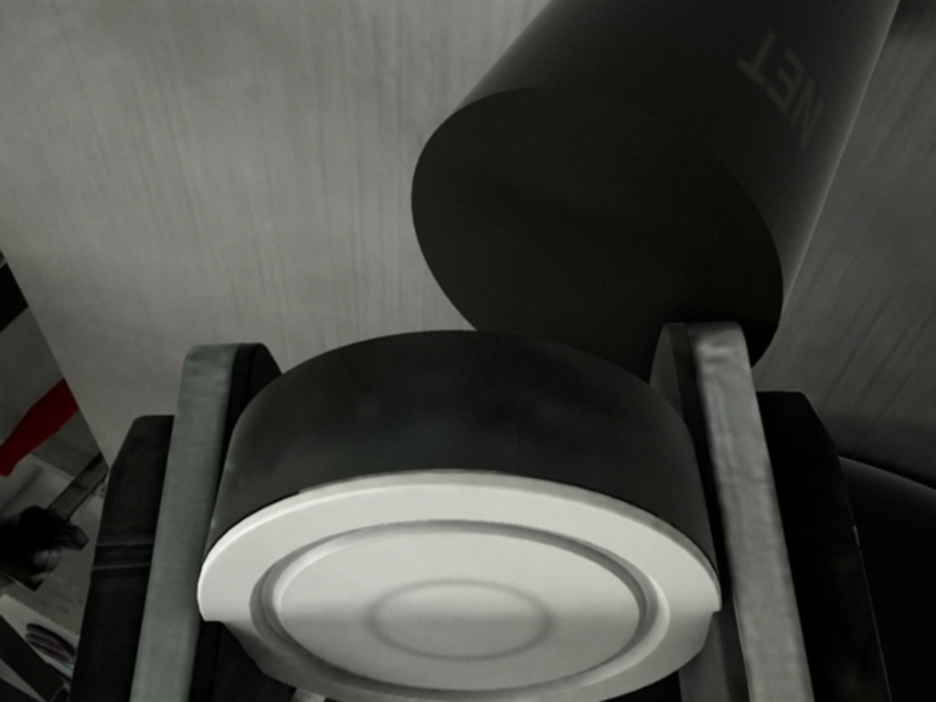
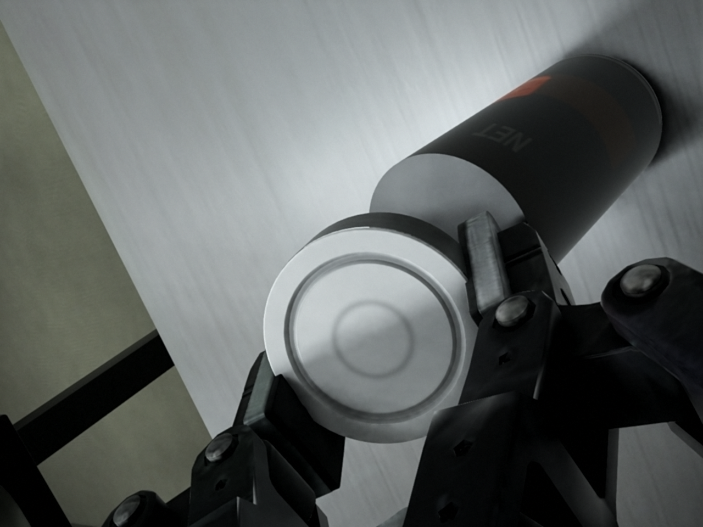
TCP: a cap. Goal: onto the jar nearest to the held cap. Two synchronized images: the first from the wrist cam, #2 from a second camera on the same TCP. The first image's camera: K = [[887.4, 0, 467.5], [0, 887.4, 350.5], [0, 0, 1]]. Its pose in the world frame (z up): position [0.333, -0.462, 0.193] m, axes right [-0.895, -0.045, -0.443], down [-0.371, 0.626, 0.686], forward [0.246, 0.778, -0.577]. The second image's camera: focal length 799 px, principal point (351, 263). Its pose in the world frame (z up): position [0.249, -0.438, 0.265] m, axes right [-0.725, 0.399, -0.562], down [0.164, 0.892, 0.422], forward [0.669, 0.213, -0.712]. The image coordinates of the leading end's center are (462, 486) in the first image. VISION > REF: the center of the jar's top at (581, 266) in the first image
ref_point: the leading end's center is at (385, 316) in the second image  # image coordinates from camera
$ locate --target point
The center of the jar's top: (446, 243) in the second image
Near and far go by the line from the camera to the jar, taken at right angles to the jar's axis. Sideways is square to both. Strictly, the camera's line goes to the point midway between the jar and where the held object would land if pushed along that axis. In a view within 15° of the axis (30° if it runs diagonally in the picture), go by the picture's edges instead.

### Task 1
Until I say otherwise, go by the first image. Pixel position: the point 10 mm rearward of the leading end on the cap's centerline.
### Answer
(459, 591)

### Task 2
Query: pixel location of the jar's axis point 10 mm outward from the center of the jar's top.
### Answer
(543, 332)

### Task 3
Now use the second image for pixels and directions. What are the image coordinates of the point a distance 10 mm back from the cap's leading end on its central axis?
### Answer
(375, 334)

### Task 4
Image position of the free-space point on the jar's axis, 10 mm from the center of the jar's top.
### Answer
(423, 263)

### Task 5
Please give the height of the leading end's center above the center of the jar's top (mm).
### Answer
27.1 mm

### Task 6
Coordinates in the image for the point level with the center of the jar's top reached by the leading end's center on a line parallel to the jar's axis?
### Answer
(452, 257)

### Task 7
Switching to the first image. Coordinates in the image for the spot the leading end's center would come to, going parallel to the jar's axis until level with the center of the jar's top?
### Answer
(576, 288)

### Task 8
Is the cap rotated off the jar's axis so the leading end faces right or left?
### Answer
left

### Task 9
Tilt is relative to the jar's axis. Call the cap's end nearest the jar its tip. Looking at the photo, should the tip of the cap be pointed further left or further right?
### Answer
It should be pointed further right.

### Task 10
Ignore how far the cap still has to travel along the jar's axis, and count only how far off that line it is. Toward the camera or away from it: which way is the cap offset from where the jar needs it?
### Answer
Away

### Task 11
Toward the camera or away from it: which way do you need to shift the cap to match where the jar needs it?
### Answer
Toward

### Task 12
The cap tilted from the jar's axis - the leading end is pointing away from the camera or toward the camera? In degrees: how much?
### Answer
away, 9 degrees

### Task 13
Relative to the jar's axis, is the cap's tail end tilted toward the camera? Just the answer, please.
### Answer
yes

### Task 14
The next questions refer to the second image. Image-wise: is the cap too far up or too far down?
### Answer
Too far down

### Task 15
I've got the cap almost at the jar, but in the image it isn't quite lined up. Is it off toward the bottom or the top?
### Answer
bottom
